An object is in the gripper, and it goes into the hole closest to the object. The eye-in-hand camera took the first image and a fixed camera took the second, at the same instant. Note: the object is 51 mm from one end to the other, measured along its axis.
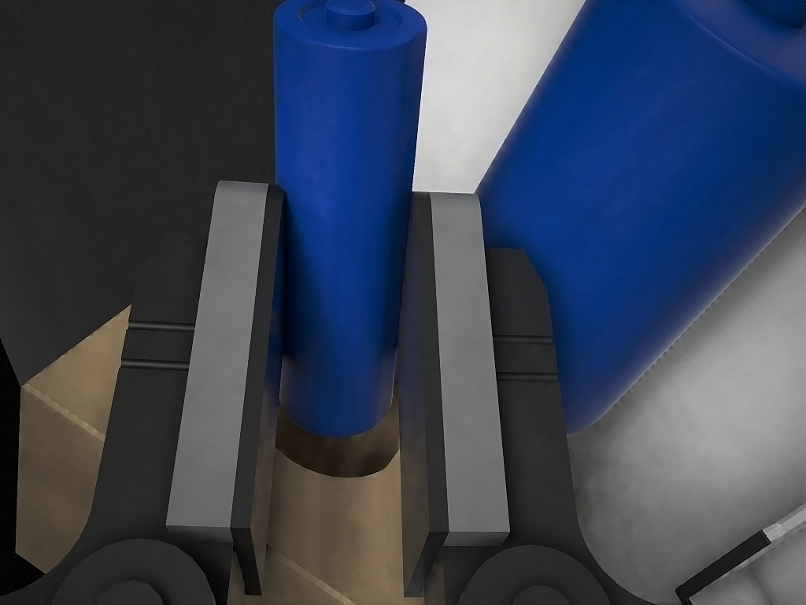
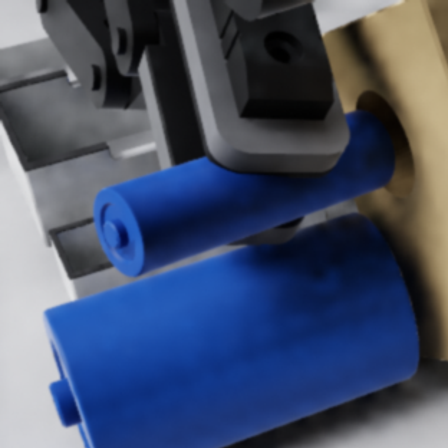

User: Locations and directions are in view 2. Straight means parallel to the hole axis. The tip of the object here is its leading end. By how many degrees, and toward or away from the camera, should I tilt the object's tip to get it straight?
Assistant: 14 degrees, toward the camera.
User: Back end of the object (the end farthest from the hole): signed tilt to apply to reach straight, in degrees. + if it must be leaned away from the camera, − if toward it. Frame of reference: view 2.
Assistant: 14°
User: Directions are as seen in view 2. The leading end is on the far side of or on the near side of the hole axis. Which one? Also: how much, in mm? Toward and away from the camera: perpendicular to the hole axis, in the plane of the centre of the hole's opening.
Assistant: 0.3 mm to the near side
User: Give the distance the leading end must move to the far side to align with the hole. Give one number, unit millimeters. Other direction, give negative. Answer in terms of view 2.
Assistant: 0.3
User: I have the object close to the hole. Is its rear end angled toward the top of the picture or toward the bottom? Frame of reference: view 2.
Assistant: Top
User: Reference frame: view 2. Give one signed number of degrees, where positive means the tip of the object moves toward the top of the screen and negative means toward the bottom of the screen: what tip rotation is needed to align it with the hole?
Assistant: 2
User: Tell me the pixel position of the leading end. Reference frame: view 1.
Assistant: (335, 399)
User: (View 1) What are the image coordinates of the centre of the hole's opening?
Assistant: (333, 413)
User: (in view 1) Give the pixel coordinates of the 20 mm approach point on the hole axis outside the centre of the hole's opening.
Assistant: (376, 305)
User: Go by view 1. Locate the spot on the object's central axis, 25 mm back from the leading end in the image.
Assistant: (342, 237)
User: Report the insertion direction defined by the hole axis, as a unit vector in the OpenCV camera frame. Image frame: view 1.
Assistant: [-0.30, 0.71, 0.64]
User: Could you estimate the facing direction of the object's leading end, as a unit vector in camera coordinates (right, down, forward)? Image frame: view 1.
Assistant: [-0.07, 0.78, 0.62]
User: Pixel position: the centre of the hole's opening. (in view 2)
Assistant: (384, 144)
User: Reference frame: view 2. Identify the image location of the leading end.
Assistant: (370, 148)
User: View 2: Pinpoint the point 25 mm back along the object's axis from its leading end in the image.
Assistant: (252, 188)
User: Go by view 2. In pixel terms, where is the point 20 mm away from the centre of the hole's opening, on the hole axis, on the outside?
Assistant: (281, 183)
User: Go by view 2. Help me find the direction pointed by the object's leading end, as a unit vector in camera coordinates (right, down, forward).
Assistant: [0.72, -0.32, 0.62]
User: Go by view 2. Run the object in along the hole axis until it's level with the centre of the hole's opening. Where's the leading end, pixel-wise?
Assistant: (384, 143)
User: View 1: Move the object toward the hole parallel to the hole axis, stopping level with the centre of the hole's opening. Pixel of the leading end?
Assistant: (330, 413)
